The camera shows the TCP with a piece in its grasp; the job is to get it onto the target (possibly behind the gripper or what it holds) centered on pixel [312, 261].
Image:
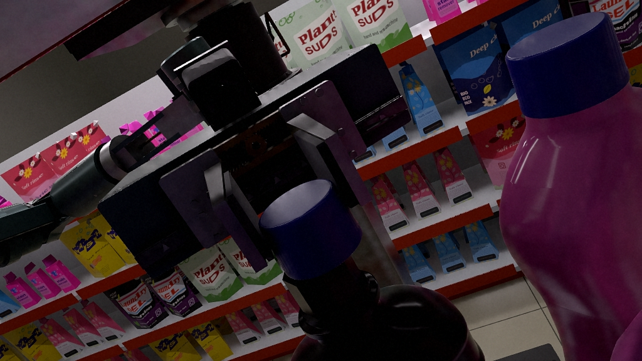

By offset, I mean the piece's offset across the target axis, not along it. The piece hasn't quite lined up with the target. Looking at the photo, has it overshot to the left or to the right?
It has overshot to the right.

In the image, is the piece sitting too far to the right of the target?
Yes

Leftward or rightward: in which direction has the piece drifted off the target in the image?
Rightward
